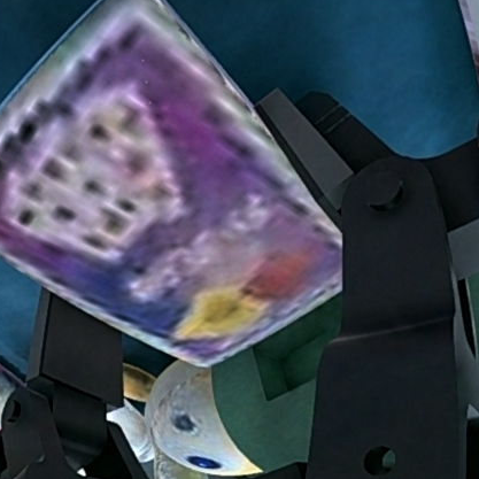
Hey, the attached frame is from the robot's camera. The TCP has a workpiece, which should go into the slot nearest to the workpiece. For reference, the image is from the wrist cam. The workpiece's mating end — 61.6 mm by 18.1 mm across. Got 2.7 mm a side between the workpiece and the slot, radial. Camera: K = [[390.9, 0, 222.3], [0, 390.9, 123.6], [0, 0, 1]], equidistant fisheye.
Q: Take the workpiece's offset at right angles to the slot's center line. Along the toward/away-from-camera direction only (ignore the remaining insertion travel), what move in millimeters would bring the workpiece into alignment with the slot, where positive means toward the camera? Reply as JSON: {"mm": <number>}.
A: {"mm": 10.4}
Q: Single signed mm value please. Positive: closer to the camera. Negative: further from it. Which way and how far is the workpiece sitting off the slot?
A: -10.4
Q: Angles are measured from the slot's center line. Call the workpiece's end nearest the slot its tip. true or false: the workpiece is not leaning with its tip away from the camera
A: false
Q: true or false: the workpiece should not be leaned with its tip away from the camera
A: true
